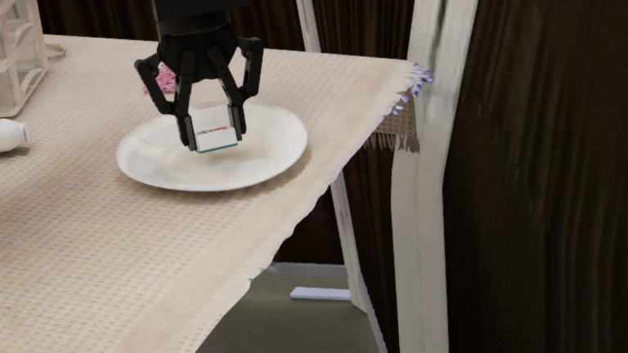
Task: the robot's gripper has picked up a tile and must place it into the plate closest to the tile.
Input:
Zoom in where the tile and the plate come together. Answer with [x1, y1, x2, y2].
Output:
[130, 40, 390, 300]
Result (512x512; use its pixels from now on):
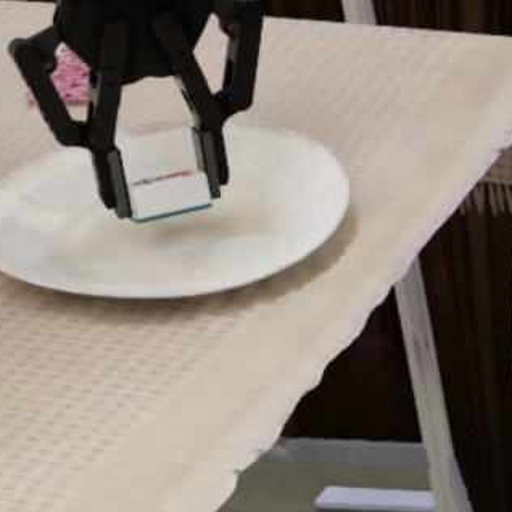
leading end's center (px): (169, 212)
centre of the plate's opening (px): (167, 221)
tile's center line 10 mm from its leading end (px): (165, 194)
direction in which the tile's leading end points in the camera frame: [0.19, 0.97, 0.17]
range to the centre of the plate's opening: 135.9 cm
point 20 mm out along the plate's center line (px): (162, 187)
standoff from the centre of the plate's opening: 0.005 m
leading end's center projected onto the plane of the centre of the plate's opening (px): (170, 221)

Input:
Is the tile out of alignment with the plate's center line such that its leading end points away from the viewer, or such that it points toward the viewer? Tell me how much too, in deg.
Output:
17° toward

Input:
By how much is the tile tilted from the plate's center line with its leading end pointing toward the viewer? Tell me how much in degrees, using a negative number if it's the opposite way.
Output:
17

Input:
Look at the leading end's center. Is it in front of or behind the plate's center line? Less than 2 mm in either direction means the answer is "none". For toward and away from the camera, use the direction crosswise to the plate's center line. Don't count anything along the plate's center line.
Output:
none

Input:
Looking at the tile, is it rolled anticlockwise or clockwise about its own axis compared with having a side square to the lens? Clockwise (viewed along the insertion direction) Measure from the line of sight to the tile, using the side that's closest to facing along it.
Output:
anticlockwise

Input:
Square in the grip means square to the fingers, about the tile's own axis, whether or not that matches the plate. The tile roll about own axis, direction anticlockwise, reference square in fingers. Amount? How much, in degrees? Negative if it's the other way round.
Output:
0
